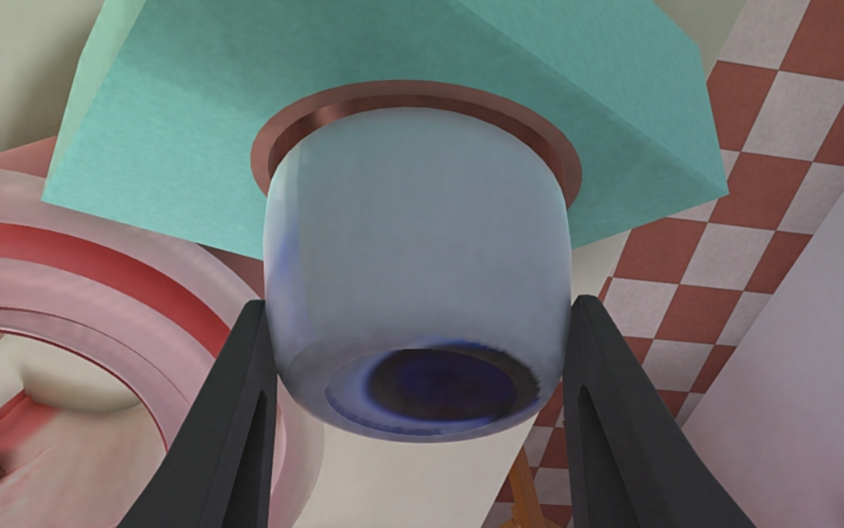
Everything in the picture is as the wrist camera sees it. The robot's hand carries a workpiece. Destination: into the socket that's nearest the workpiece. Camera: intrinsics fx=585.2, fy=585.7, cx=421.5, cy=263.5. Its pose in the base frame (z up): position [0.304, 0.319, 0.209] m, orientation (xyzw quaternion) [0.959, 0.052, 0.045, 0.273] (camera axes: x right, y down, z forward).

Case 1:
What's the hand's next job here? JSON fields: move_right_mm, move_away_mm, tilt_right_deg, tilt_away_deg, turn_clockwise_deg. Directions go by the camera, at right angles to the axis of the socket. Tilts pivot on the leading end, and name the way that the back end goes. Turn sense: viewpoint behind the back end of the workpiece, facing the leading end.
{"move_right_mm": -0.2, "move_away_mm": 0.7, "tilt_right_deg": -1, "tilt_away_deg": 16, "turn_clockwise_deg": 0}
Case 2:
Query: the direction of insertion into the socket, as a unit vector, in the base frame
[-0.02, 0.60, -0.80]
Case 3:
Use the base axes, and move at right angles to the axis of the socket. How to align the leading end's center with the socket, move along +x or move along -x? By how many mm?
0.1 mm -x
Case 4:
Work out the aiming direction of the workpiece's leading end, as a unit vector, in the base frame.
[-0.01, 0.35, -0.94]
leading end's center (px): (417, 233)
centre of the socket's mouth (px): (417, 195)
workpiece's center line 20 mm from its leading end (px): (419, 311)
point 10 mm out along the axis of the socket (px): (416, 237)
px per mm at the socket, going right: 4.5
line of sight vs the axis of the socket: 62 degrees
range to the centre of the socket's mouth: 13.1 cm
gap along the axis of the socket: 9.4 mm
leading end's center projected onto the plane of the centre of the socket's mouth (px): (418, 194)
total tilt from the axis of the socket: 16 degrees
